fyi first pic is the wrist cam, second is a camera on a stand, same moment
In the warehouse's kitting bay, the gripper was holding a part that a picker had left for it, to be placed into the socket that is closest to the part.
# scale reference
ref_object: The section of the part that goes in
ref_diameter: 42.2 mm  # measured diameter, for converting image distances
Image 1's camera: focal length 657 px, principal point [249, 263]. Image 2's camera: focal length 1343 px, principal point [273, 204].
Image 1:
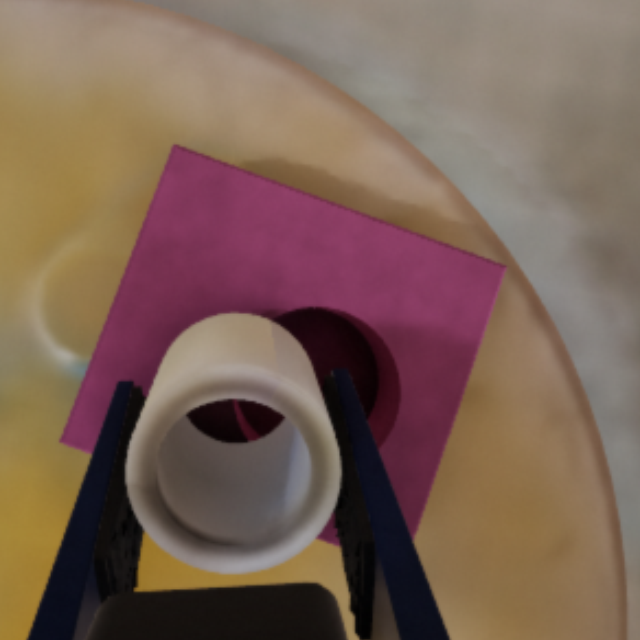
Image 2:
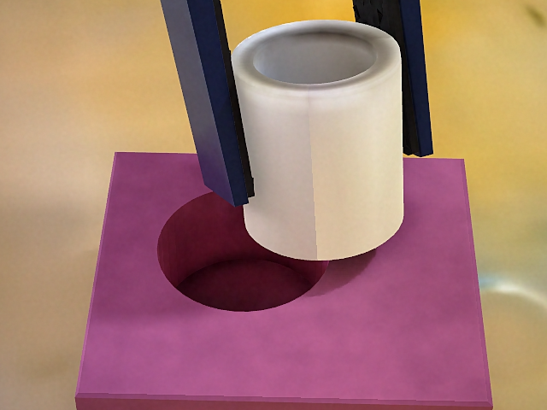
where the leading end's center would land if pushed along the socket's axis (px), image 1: [236, 387]
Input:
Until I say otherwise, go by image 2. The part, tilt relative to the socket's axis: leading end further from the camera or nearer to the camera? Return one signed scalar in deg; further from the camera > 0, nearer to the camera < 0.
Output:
-12.5
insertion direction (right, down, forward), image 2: [-0.01, 0.72, 0.69]
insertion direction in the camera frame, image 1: [-0.01, 0.07, 1.00]
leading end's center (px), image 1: [236, 389]
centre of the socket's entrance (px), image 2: [244, 246]
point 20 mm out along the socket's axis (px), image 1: [326, 401]
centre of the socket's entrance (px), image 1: [316, 390]
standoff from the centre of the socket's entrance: 4.8 mm
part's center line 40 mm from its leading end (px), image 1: [234, 457]
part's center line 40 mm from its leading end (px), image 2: [316, 82]
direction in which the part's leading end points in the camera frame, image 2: [0.07, 0.85, 0.52]
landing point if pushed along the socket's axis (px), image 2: [323, 230]
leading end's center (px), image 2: [324, 217]
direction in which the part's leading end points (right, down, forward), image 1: [-0.01, -0.16, 0.99]
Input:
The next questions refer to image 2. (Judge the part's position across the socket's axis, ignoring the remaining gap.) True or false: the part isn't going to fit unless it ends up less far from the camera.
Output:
True
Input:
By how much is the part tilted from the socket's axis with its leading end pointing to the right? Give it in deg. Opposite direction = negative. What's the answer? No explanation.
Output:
4.3
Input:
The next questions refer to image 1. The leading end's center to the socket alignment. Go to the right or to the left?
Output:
right
